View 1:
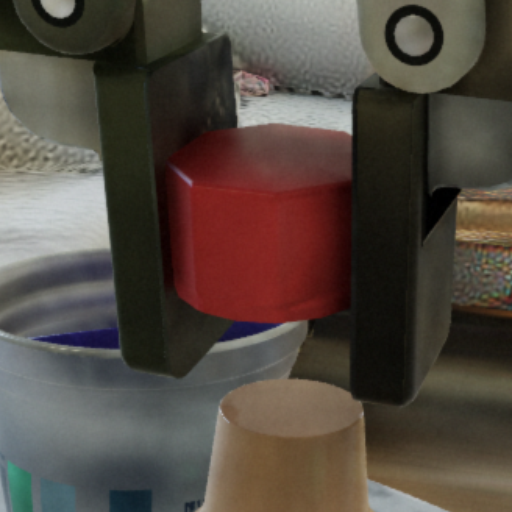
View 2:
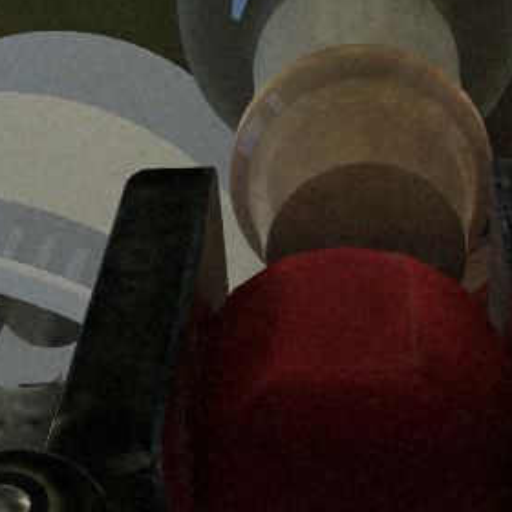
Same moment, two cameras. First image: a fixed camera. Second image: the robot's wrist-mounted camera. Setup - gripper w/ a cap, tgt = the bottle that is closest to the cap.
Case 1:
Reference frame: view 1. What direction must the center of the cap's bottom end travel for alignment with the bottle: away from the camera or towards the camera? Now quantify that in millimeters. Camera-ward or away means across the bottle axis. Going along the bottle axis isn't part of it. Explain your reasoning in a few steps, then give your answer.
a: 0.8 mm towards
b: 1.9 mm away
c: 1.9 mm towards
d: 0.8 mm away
View 1: leading end at (278, 277), bottle at (292, 406)
View 2: leading end at (351, 380), bottle at (366, 256)
Let g be the gap along the axis, d the offset away from view 1's camera, and s the offset to the right in view 1
s ≈ -2.4 mm
In view 1 it looks 15.0 mm out along the axis: 0.91 g + 0.41 d = 15.0
In view 2 it looks 9.3 mm out along the axis: 0.4 g - 0.87 d - 0.29 s = 9.3
Solving: g = 17.3 mm, d = -1.9 mm
Answer: b

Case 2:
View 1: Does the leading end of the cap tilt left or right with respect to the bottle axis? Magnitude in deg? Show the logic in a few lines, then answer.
Leading end at (278, 277)
10 mm back along its center line: (275, 197)
If it were straight, that would be at (281, 194)
The difference has a component of 5.6 px left
At about 8.92 px/mm, that's 5.6 / 8.92 = 0.6 mm
Its tail end leans asin(0.6 / 10) = 3° that way, so its leading end points right
Answer: 3° right

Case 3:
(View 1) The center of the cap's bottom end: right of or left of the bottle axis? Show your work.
Leading end at (278, 277), bottle at (292, 406)
Gap along the axis ≈ 17.3 mm
Pushed straight on, it lands at (271, 411)
Its miss has a component of 20.2 px left
Scale that way ≈ 8.28 px/mm
Offset = 20.2 / 8.28 = 2.4 mm
Answer: Left

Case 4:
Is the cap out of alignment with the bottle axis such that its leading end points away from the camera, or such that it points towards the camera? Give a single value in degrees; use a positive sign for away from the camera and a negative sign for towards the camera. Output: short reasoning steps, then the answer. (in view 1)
If it were straight, the cap would be seen about 72° from end-on
It's seen about 65° from end-on
Its tail end leans 72 - 65 = 7° towards the camera, so its leading end points away from the camera
Answer: 7
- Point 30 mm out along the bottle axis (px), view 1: (304, 169)
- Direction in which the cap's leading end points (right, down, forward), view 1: [-0.06, 0.91, 0.42]
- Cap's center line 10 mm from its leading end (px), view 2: (351, 465)
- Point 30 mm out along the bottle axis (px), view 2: (377, 435)
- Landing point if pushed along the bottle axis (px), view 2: (348, 284)
